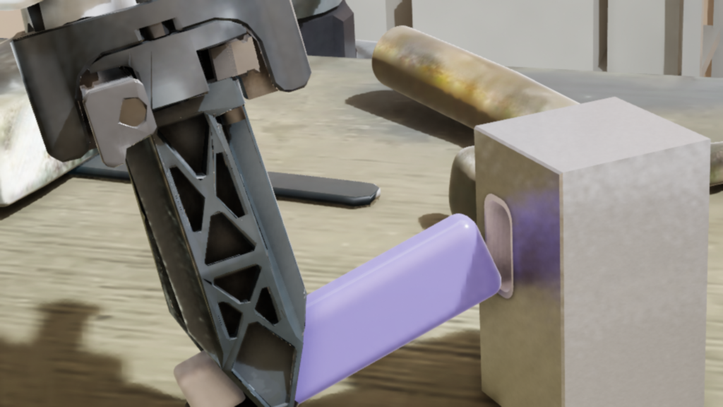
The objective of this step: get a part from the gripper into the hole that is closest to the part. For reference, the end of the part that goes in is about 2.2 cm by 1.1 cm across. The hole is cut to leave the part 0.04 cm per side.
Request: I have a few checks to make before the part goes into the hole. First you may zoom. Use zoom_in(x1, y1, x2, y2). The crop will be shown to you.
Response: zoom_in(200, 67, 540, 407)
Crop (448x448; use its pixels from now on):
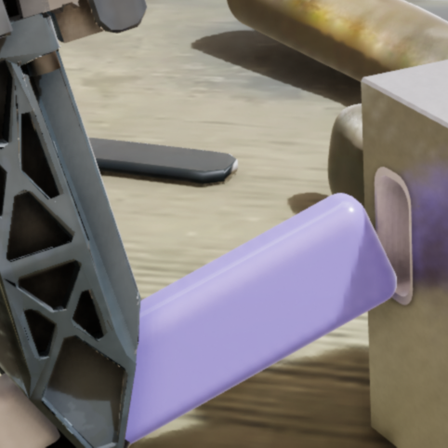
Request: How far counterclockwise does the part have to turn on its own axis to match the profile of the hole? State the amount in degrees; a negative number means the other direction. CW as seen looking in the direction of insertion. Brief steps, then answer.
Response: Across its leading end, its midline runs from (355, 192) to (398, 283)
Matched to the hole, that would run from (357, 194) to (395, 280)
So it's rolled about 7° counterclockwise
Answer: -7
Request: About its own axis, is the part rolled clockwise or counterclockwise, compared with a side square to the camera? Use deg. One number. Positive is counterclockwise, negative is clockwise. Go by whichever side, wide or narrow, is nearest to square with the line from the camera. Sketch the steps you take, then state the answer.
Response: Across its leading end, its midline runs from (355, 192) to (398, 283)
Square to the camera, that would run from (350, 190) to (403, 285)
So it's rolled about 23° clockwise
Answer: -23
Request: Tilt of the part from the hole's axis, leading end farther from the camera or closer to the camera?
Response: Closer
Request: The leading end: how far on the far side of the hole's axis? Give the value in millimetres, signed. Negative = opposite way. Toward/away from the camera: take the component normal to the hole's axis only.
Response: -0.8
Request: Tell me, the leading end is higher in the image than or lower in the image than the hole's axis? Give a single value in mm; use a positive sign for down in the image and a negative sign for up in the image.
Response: -0.4
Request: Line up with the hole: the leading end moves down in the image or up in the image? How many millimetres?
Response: 0.4 mm down
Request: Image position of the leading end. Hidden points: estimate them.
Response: (376, 238)
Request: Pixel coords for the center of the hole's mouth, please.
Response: (393, 236)
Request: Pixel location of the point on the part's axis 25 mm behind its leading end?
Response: (259, 303)
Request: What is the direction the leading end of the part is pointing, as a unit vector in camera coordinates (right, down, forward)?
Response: [0.87, -0.48, 0.11]
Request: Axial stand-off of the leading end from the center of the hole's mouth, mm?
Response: 3.9 mm
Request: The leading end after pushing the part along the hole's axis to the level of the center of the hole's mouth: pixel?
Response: (394, 233)
